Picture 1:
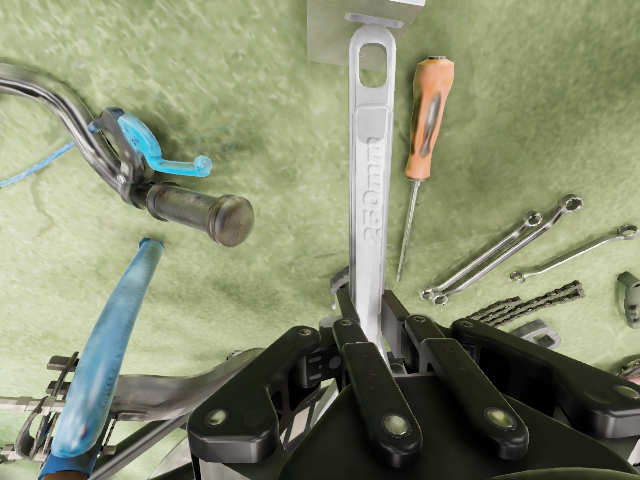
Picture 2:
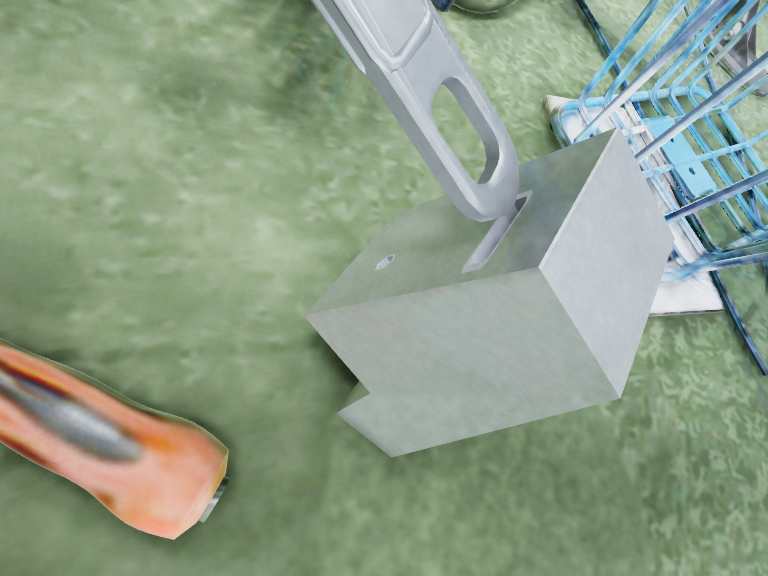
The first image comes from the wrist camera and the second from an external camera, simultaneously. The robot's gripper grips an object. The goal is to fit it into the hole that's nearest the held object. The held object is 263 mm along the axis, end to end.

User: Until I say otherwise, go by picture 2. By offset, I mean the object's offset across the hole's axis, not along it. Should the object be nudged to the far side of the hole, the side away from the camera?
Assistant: Yes
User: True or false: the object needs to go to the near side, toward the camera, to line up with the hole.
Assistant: False
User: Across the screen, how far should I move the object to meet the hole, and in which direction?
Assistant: 4.3 mm to the left
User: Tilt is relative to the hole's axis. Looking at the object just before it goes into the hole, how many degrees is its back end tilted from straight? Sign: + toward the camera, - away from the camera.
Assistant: +8.0°
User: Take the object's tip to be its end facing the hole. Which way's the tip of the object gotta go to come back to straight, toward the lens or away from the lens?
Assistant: Toward
